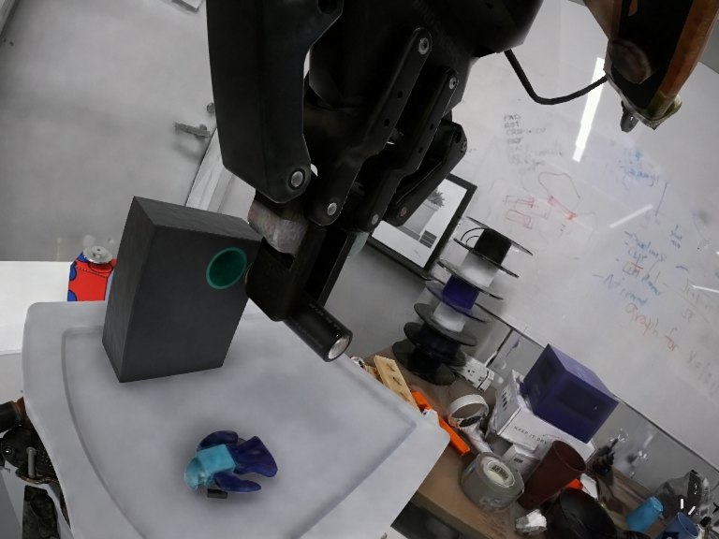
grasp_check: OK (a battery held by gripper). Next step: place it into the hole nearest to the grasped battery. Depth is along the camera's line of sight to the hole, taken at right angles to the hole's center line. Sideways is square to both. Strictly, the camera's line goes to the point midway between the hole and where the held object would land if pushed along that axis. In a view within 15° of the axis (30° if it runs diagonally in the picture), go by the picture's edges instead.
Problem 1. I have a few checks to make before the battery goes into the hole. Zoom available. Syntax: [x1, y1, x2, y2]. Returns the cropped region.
[130, 160, 340, 370]
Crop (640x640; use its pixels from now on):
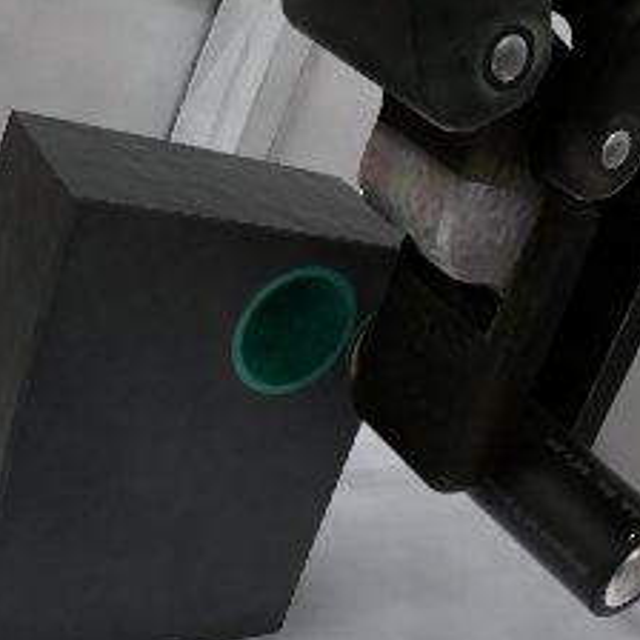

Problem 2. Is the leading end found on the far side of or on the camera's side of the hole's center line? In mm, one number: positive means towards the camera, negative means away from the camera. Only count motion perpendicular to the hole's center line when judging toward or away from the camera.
-4.0

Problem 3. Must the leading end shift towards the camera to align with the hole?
Yes

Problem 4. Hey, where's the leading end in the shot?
[382, 338]

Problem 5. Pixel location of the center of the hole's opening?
[295, 331]

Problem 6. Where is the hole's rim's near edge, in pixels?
[261, 300]

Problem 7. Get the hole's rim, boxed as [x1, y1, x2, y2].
[241, 275, 347, 385]

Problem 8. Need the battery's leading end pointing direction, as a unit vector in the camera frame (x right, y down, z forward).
[-0.72, -0.52, 0.46]

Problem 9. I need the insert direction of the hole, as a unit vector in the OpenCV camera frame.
[-0.73, -0.50, 0.46]

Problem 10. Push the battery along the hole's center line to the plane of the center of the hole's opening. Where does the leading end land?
[346, 305]

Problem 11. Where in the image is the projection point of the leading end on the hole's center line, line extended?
[330, 366]

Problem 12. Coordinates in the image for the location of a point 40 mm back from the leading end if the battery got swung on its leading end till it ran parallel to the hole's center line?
[579, 512]
